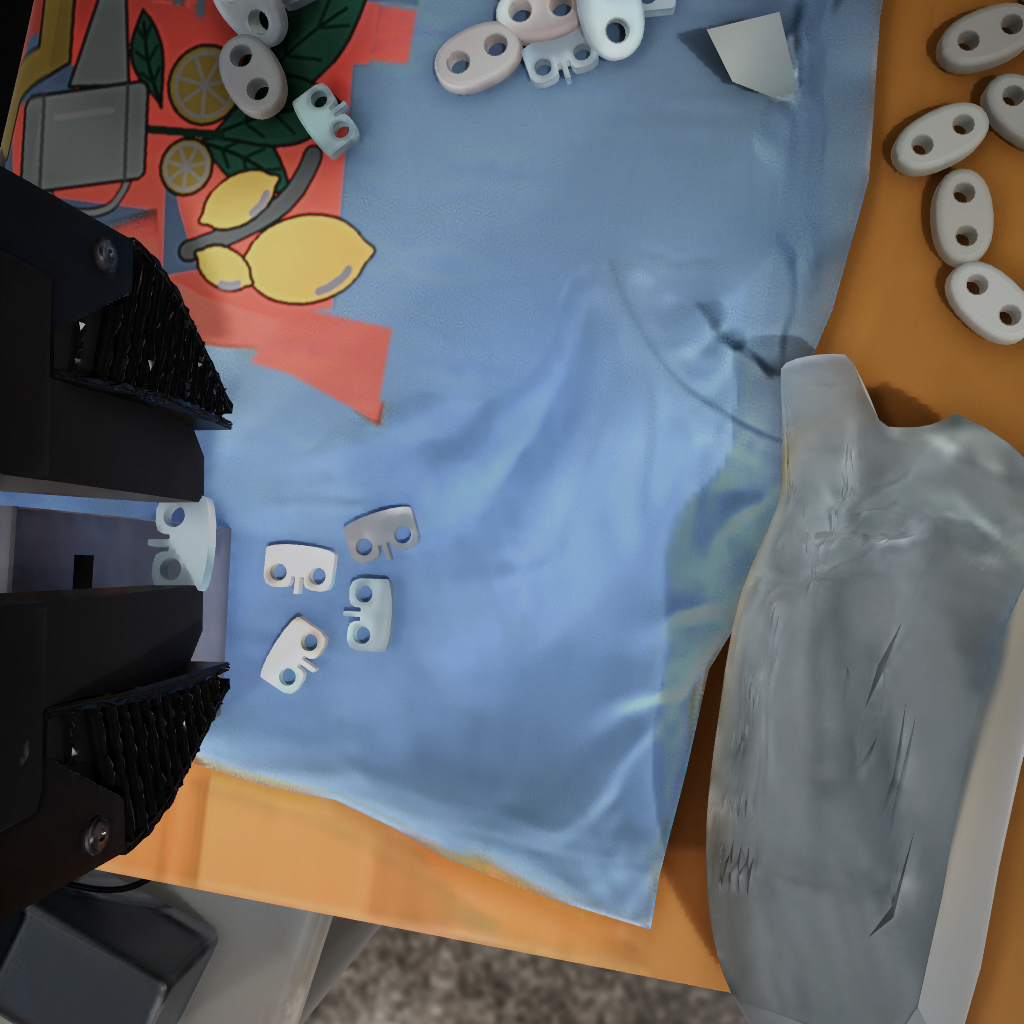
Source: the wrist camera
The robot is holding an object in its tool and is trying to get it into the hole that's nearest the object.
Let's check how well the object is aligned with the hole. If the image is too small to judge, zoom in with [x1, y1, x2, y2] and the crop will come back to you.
[0, 260, 430, 690]
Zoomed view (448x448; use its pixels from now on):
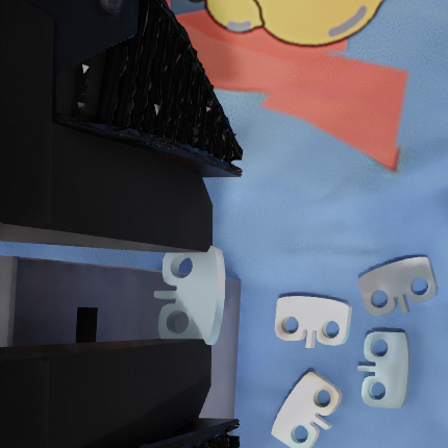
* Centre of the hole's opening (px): (84, 366)
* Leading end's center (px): (158, 295)
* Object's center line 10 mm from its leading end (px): (209, 295)
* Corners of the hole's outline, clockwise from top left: (77, 307), (97, 307), (91, 423), (70, 427)
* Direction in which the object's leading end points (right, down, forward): [-0.99, 0.00, 0.16]
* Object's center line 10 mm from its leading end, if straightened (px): (209, 296)
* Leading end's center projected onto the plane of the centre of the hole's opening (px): (98, 292)
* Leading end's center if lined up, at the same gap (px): (145, 369)

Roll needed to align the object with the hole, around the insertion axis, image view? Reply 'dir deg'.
ccw 6

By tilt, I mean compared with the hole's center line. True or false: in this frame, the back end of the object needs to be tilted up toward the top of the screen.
False

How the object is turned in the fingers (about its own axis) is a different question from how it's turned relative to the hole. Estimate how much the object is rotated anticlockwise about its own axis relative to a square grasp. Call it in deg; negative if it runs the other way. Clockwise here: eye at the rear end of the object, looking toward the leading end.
-7

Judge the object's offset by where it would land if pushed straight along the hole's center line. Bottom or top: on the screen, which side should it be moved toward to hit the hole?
bottom

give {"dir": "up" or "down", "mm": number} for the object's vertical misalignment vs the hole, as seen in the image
{"dir": "up", "mm": 14}

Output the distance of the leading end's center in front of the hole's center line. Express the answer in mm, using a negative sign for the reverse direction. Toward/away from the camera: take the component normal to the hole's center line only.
-3

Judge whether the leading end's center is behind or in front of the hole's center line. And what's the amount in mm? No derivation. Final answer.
Behind, 3 mm

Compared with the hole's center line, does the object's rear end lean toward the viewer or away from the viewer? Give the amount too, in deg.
Toward, 1 degree
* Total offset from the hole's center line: 14 mm
